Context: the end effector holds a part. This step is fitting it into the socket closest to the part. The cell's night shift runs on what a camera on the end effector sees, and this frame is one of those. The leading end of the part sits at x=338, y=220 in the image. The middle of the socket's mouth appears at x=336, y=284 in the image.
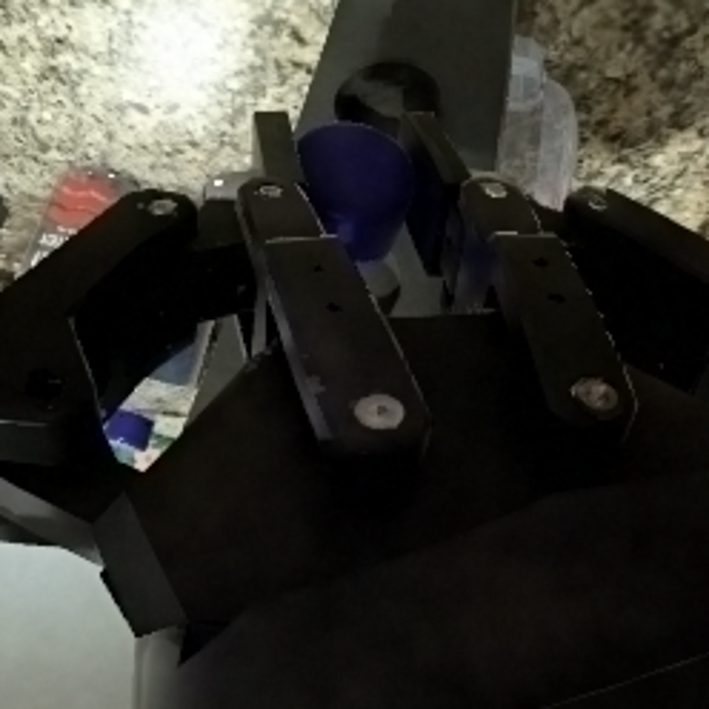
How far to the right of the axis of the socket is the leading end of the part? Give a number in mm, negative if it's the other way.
+4.6

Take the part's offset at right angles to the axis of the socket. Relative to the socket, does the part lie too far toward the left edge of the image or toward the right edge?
It lies too far toward the right edge.

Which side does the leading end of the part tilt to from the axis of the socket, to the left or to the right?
left

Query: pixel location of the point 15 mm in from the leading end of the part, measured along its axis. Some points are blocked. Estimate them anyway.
x=349, y=179

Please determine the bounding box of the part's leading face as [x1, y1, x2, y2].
[276, 174, 398, 272]

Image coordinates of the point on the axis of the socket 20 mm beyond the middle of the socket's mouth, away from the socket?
x=326, y=248

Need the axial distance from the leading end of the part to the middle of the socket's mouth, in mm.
31.1 mm

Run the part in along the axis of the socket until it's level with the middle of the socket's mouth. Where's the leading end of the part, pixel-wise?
x=353, y=280

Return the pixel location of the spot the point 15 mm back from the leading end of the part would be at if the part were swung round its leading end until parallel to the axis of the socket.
x=328, y=185
